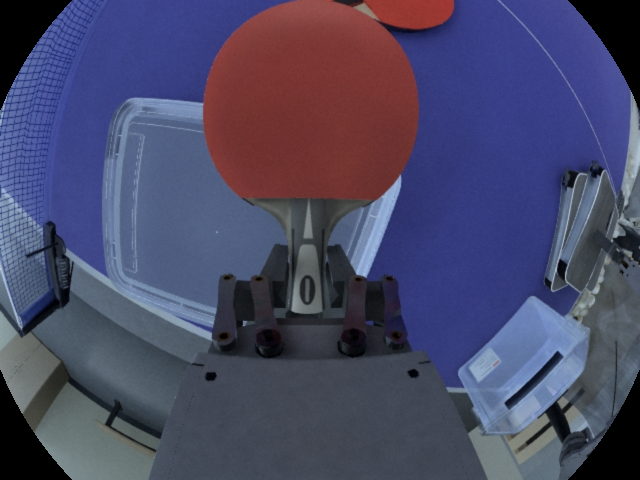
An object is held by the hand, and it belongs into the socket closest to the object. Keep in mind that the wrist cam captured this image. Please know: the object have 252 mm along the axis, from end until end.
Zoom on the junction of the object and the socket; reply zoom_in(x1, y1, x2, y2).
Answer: zoom_in(200, 120, 420, 340)
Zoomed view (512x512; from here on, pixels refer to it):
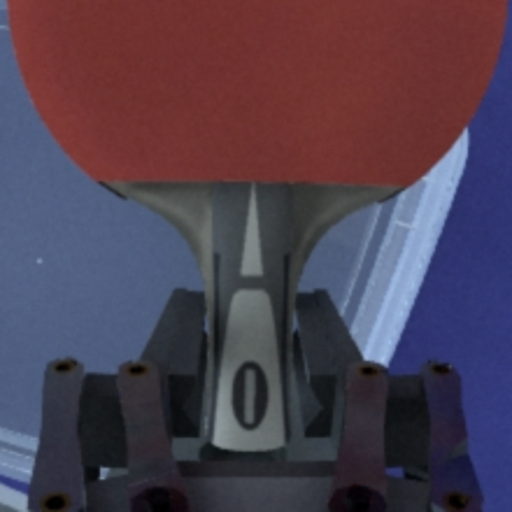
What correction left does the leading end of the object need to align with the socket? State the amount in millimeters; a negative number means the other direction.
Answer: +2.6
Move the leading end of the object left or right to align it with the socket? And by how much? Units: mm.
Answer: 2.6 mm left
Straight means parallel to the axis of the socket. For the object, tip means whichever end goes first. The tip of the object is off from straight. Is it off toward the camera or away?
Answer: away
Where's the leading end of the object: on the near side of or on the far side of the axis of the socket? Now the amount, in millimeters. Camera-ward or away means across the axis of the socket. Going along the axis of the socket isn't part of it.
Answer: 1.6 mm to the near side
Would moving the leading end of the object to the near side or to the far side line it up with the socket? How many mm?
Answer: 1.6 mm to the far side
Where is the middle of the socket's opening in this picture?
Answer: (242, 453)
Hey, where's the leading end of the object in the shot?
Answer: (249, 432)
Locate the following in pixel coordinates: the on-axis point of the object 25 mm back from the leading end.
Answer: (249, 380)
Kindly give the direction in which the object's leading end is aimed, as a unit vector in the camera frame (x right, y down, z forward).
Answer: [-0.04, 0.92, 0.40]
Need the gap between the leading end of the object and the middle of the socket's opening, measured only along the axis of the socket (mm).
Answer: 11.9
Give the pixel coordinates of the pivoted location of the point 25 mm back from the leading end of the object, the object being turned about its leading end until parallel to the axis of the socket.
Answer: (249, 378)
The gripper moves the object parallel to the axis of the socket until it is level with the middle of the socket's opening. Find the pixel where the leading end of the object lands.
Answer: (249, 456)
